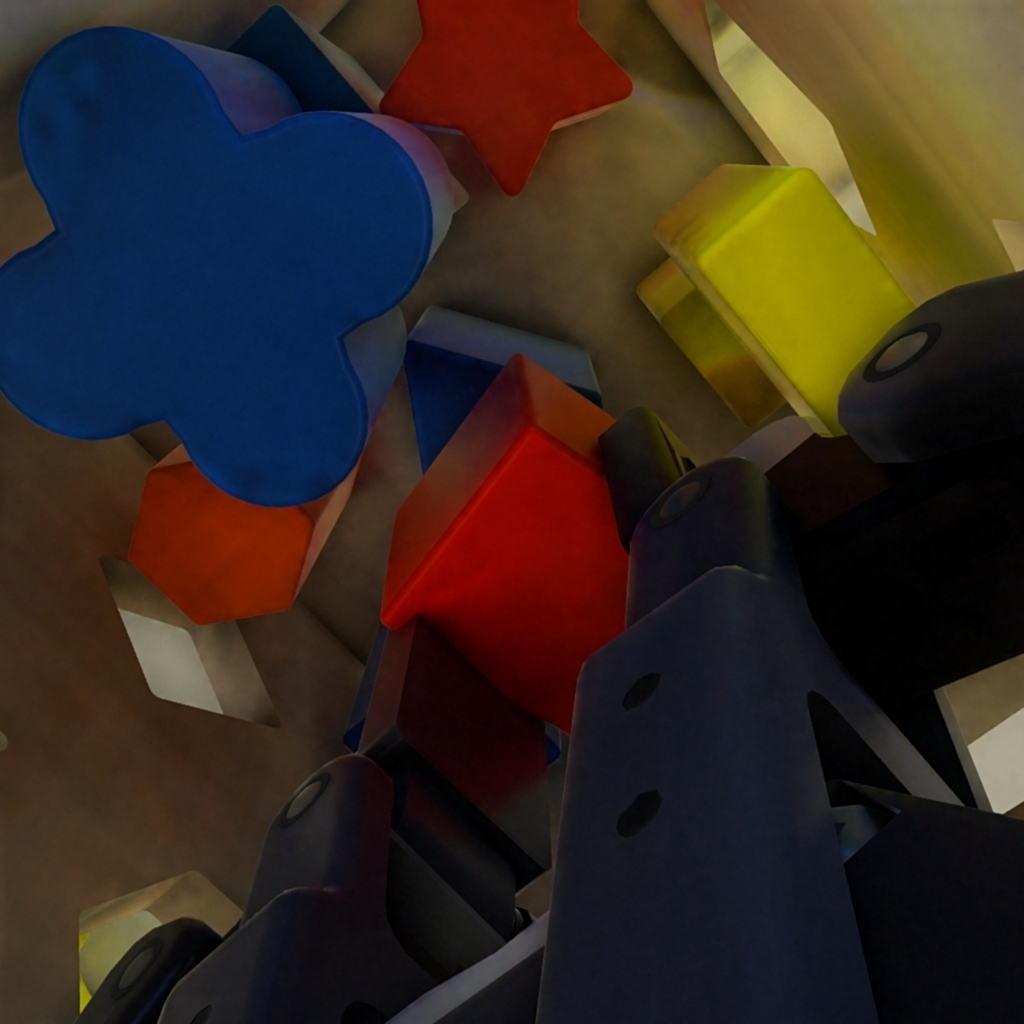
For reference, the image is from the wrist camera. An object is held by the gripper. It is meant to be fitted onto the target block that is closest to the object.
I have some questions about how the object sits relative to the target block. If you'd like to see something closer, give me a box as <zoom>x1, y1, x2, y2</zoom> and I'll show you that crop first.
<zoom>310, 290, 780, 760</zoom>
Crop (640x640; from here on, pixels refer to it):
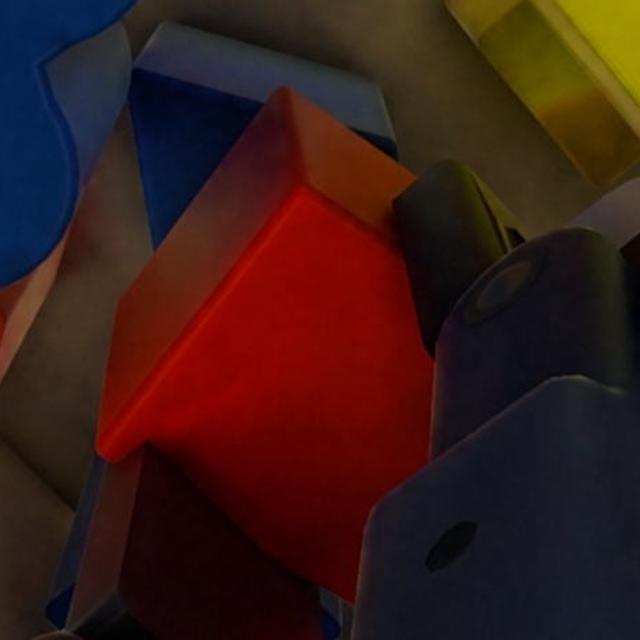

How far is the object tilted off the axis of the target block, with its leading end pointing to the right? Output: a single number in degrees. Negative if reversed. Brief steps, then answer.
Leading end at (316, 278)
30 mm back along its center line: (319, 397)
If it were straight, that would be at (320, 388)
The difference has a component of 0.9 px to the left
At about 12.13 px/mm, that's 0.9 / 12.13 = 0.1 mm
Its back end leans asin(0.1 / 30) = 0° that way
So: 0

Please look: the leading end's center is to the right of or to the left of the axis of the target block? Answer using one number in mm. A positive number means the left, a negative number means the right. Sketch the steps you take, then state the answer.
Leading end at (316, 278), target block at (284, 242)
Gap along the axis ≈ 13.3 mm
Pushed straight on, it lands at (315, 242)
Its miss has a component of 30.2 px to the right
Scale that way ≈ 9.03 px/mm
Offset = 30.2 / 9.03 = 3.3 mm
So: -3.3

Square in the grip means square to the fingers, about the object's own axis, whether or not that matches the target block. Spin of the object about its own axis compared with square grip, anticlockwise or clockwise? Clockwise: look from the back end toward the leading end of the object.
anticlockwise

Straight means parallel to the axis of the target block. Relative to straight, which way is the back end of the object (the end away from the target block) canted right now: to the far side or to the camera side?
Far side

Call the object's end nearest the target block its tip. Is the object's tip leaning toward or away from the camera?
It's leaning toward the camera.

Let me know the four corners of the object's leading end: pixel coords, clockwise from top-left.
(278, 76), (523, 249), (351, 462), (113, 307)

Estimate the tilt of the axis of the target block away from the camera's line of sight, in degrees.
16

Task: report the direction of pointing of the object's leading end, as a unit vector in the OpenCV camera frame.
[0.02, -0.34, 0.94]
